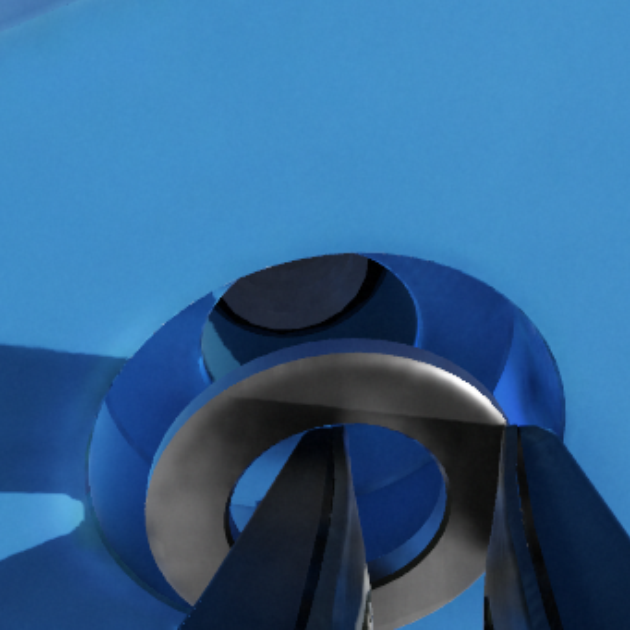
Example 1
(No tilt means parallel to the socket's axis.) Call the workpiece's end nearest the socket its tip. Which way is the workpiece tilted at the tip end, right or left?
Right

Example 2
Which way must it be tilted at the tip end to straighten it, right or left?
left

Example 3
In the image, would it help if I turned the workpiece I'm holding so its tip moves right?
No
